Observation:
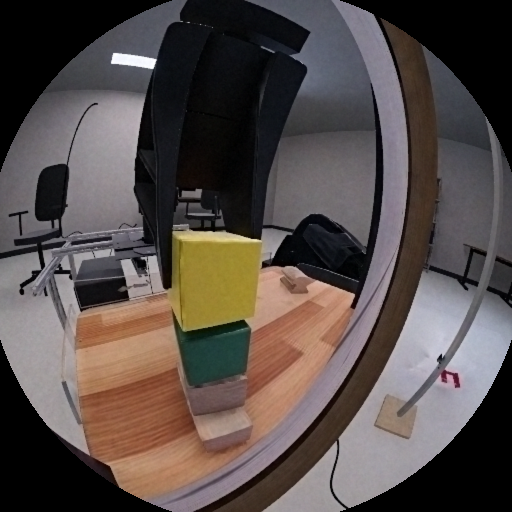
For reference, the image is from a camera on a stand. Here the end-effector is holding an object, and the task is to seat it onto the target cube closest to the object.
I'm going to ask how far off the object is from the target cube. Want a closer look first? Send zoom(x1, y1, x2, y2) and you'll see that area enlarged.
zoom(120, 190, 310, 380)
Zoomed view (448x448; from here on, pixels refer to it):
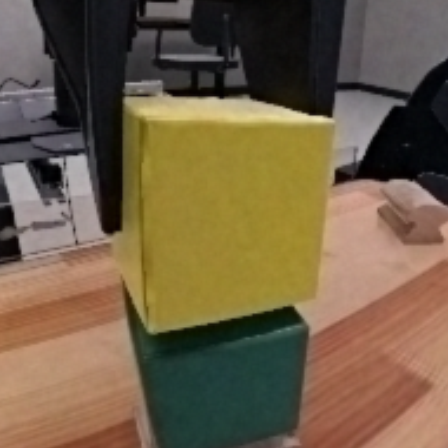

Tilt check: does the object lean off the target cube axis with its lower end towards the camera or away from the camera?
Towards

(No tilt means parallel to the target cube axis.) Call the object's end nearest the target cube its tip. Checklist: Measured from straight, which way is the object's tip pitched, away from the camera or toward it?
The tip is pitched 5° toward the camera.

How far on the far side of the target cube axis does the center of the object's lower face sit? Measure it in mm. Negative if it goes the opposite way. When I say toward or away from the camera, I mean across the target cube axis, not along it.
1

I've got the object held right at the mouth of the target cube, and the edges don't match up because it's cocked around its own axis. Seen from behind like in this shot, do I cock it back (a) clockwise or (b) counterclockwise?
a

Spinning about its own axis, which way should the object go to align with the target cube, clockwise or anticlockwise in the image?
It should go clockwise.

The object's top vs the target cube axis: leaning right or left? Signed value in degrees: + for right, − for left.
2

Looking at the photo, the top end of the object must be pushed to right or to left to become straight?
left
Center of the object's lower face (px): [205, 277]
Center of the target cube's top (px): [204, 292]
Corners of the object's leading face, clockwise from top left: [111, 252], [242, 238], [319, 301], [148, 337]
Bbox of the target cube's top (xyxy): [118, 244, 314, 361]
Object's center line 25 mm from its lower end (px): [209, 135]
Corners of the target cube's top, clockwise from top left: [118, 260], [251, 244], [314, 326], [136, 361]
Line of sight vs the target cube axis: 56 degrees
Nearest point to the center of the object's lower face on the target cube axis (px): [203, 279]
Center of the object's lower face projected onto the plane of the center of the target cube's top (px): [206, 290]
